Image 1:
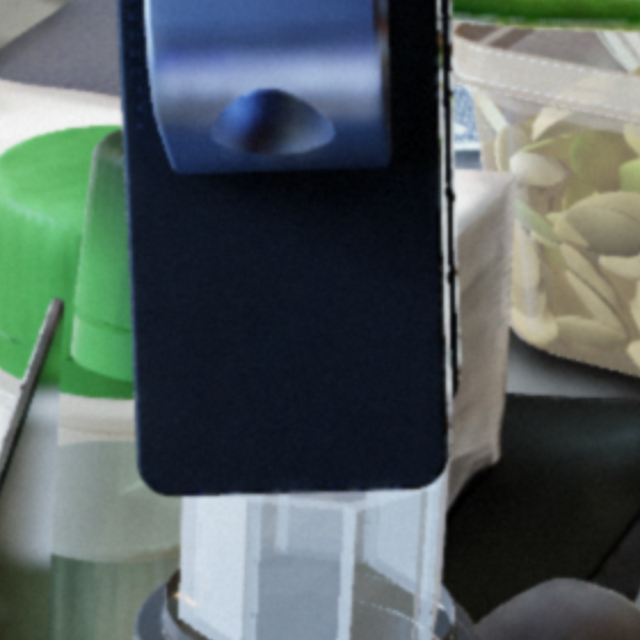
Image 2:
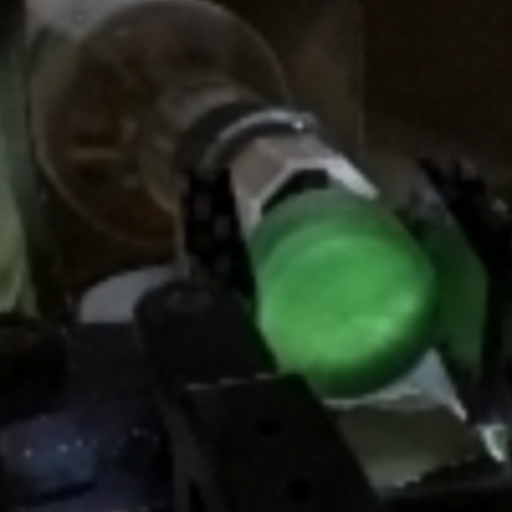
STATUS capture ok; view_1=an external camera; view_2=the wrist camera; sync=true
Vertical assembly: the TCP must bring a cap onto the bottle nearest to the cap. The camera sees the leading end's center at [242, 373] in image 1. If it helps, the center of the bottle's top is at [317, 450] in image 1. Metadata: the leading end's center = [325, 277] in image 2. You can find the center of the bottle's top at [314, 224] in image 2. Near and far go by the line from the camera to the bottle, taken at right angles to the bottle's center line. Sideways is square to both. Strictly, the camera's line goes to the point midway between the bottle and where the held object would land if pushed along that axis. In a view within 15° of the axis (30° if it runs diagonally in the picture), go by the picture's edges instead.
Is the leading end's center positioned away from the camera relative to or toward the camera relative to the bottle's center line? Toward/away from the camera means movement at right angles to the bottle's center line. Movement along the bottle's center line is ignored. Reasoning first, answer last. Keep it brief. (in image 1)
Image 1: leading end at [242, 373], bottle at [317, 450]
Image 2: leading end at [325, 277], bottle at [314, 224]
Let g be the gap along the axis, d the offset away from image 1's camera, and s the offset to the right in image 1
s ≈ -5.9 mm
In image 1 it looks 5.5 mm out along the axis: 0.9 g + 0.43 d + 0.01 s = 5.5
In image 2 it looks 5.6 mm out along the axis: 0.5 g - 0.63 d - 0.59 s = 5.6
Solving: g = 5.6 mm, d = 1.1 mm
=> away
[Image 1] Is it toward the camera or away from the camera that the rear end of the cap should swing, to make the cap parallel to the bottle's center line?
toward
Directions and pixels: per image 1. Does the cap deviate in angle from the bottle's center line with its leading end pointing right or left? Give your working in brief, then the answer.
Leading end at [242, 373]
10 mm back along its center line: [256, 241]
If it were straight, that would be at [247, 249]
The difference has a component of 8.0 px right
At about 13.56 px/mm, that's 8.0 / 13.56 = 0.6 mm
Its rear end leans asin(0.6 / 10) = 3° that way, so its leading end points left
=> left
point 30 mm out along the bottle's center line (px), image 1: [337, 72]
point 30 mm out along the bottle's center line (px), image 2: [414, 297]
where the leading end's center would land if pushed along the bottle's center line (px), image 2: [309, 264]
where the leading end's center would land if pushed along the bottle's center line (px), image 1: [239, 440]
